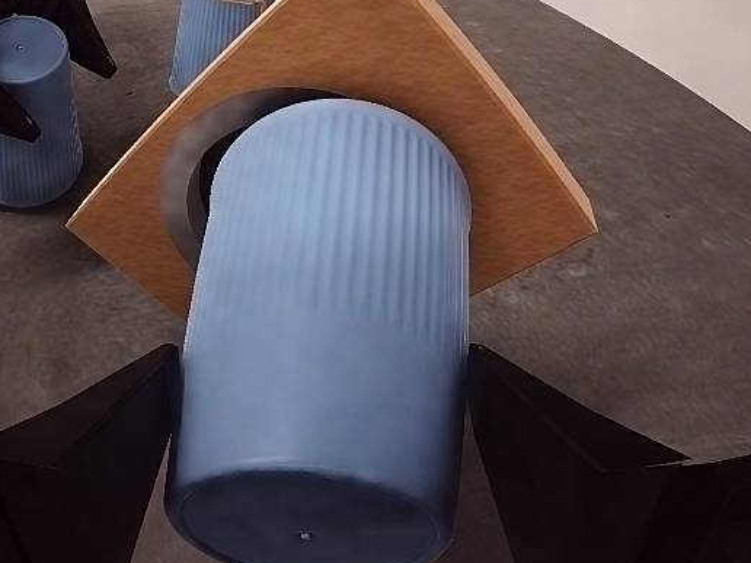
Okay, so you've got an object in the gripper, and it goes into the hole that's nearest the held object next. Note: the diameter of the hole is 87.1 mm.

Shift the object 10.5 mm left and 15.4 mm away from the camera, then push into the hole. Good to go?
Not yet. Tilt the object's back end 4° left and 5° away from the camera, pivoting on its leading end. Then make that move, and slide it straight in.
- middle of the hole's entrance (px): (304, 228)
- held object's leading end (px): (339, 218)
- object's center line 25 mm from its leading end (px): (334, 268)
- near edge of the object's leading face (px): (373, 101)
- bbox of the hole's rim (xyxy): [187, 119, 429, 312]
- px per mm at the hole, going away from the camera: 2.1
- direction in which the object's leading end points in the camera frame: [0.08, -0.59, 0.80]
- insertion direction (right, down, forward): [0.17, -0.65, 0.74]
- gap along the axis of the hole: 8.1 mm
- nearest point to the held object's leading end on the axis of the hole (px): (299, 243)
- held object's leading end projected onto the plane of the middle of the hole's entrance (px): (343, 203)
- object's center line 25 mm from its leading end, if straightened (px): (326, 272)
